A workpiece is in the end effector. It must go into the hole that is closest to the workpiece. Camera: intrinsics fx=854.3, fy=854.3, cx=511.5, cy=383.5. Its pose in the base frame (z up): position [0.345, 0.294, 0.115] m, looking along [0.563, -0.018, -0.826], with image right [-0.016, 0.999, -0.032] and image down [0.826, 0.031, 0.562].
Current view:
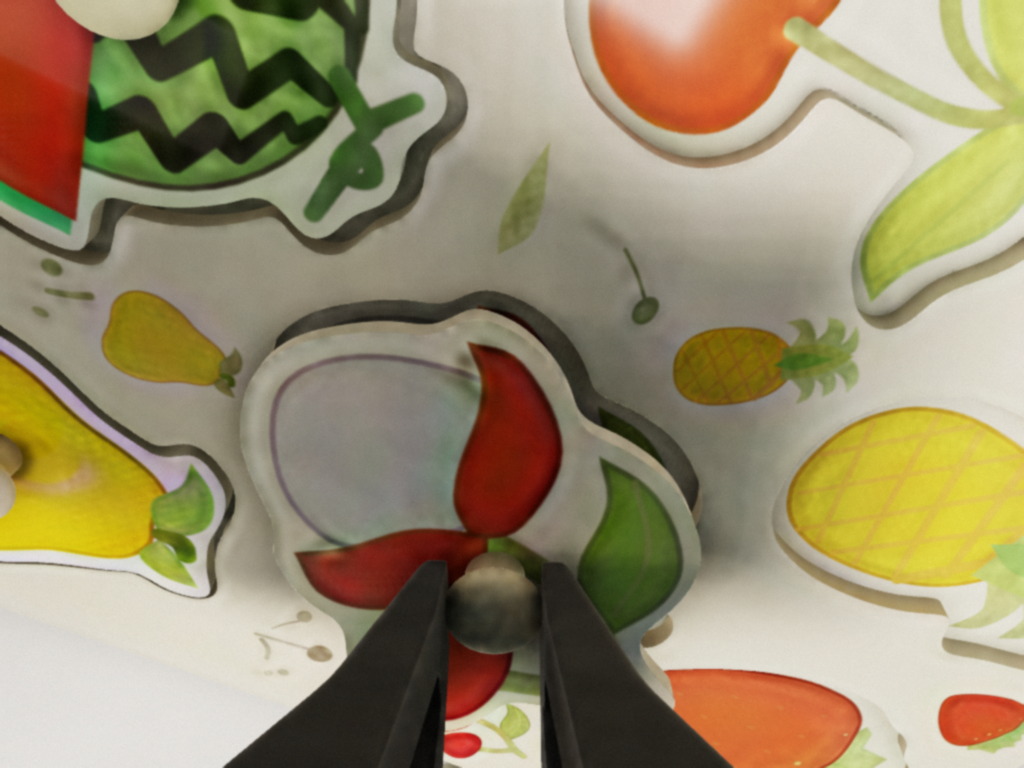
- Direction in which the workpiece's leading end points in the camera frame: [0.00, -0.41, 0.91]
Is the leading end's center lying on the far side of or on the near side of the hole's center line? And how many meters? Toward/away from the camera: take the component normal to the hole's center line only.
Near side, 0.0003 m
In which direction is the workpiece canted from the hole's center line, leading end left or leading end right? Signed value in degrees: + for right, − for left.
-1
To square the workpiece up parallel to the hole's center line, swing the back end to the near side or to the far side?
Far side
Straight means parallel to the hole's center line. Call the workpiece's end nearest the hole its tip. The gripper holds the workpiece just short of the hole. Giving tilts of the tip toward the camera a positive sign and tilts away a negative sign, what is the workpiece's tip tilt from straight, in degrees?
-10°
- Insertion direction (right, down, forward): [0.03, -0.56, 0.83]
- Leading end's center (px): (487, 539)
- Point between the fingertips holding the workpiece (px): (494, 597)
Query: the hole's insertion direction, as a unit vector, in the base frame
[0.00, 0.00, -1.00]
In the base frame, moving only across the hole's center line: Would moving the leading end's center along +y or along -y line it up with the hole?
+y
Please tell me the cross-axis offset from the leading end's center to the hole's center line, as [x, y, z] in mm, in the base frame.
[0.3, 0.8, 0.0]
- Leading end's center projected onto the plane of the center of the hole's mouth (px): (490, 497)
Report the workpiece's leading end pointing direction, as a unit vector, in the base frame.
[0.17, -0.03, -0.98]
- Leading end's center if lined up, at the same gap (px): (493, 541)
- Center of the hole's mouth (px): (496, 499)
